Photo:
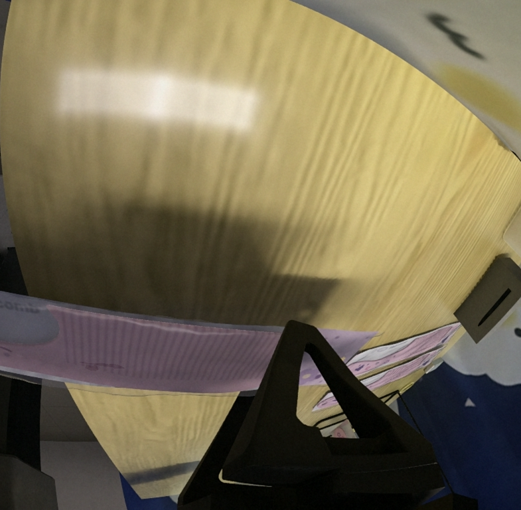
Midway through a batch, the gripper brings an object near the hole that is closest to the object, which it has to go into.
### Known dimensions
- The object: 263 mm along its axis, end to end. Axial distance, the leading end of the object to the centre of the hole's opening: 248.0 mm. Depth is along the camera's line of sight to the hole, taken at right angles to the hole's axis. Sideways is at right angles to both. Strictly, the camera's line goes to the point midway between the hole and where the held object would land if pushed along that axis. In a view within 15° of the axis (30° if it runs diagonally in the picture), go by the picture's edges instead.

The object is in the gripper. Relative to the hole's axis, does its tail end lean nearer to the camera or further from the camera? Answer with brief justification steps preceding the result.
If it were straight, the object would be seen about 50° from end-on
It's seen about 44° from end-on
Its tail end leans 50 - 44 = 6° nearer to the camera, so its leading end points further from the camera
Answer: Nearer
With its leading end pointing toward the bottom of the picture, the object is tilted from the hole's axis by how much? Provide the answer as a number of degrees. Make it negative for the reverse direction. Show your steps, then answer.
Leading end at [352, 360]
50 mm back along its center line: [287, 365]
If it were straight, that would be at [283, 377]
The difference has a component of 10.7 px toward the top of the picture
At about 1.81 px/mm, that's 10.7 / 1.81 = 5.9 mm
Its tail end leans asin(5.9 / 50) = 7° that way, so its leading end points toward the bottom of the picture
Answer: 7
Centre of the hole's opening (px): [493, 308]
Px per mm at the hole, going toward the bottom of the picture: 0.8
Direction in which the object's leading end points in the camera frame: [0.87, 0.15, 0.48]
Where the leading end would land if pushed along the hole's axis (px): [493, 308]
